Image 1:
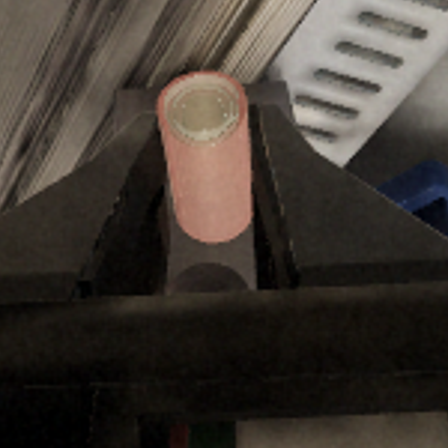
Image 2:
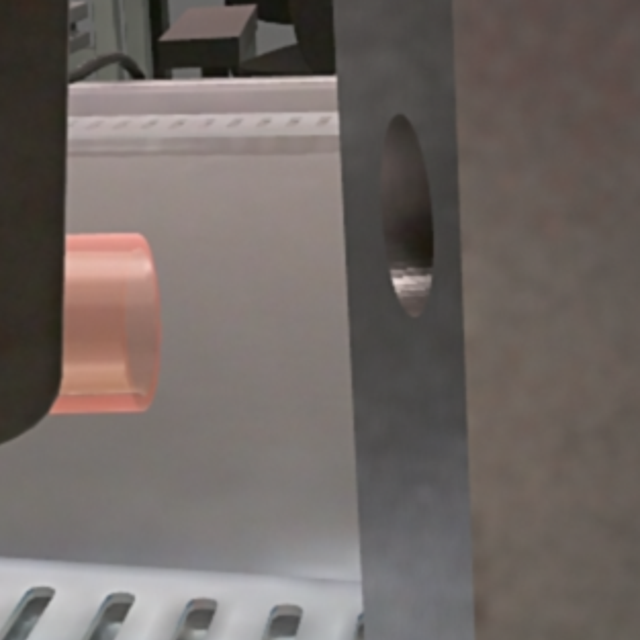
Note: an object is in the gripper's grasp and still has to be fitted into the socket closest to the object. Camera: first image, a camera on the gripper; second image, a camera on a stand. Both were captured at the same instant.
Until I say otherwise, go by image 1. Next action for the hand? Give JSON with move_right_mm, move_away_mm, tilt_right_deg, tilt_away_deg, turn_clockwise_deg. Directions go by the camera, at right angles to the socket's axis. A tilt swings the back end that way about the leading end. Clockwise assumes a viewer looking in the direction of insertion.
{"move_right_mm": 1.6, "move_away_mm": -7.0, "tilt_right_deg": 7, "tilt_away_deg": 7, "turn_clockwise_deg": 0}
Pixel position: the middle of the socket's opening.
(210, 300)
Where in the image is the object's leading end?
(214, 206)
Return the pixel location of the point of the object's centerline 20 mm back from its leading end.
(208, 153)
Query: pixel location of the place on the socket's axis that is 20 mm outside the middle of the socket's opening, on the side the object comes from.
(217, 247)
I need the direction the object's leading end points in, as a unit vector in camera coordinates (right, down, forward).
[0.04, 0.63, 0.78]
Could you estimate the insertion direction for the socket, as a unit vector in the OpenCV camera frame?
[-0.09, 0.71, 0.70]
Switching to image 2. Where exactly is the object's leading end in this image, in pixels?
(140, 322)
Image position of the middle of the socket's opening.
(405, 215)
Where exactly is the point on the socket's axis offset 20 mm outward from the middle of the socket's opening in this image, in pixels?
(169, 235)
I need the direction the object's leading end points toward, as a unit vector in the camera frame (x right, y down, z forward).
[0.98, -0.02, 0.22]
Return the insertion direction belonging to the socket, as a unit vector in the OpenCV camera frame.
[0.99, -0.08, 0.07]
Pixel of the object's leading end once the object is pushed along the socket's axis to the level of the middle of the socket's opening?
(408, 299)
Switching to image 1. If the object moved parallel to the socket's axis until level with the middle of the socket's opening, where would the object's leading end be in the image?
(206, 268)
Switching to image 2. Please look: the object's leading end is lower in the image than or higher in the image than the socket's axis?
lower
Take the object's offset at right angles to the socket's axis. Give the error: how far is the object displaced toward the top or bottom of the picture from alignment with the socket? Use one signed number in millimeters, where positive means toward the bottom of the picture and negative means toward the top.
+7.0 mm
